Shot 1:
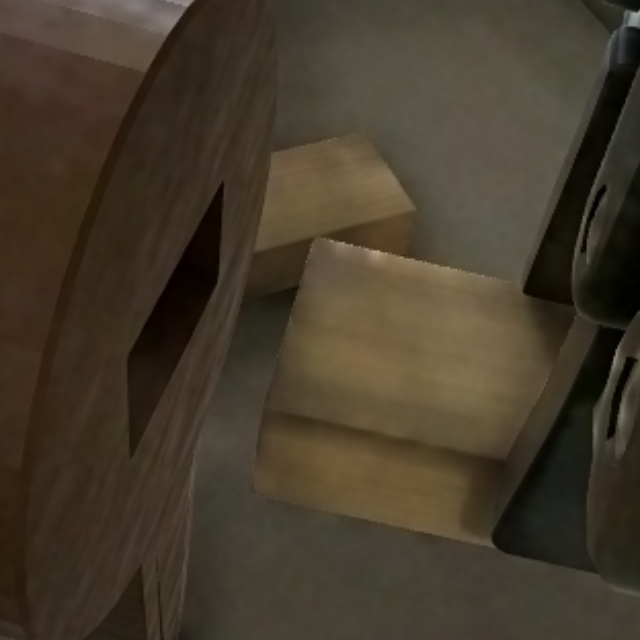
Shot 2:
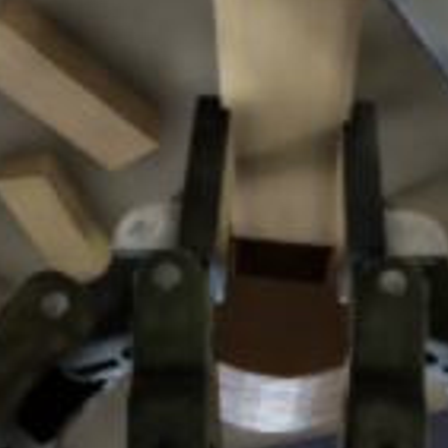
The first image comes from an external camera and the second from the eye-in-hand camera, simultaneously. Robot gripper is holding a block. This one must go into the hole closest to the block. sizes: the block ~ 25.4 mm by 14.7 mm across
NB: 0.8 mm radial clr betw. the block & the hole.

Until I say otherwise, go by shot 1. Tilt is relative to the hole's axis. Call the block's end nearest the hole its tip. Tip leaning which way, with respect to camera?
Toward the camera.
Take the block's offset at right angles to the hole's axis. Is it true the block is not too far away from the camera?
No
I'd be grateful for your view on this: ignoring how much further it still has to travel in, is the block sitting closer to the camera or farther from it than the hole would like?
farther
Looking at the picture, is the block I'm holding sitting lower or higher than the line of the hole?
lower
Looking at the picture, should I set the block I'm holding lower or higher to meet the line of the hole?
higher
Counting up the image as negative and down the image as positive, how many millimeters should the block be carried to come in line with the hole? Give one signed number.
-2 mm
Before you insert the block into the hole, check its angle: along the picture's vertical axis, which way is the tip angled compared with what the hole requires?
Down
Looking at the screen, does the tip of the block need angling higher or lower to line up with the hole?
Higher
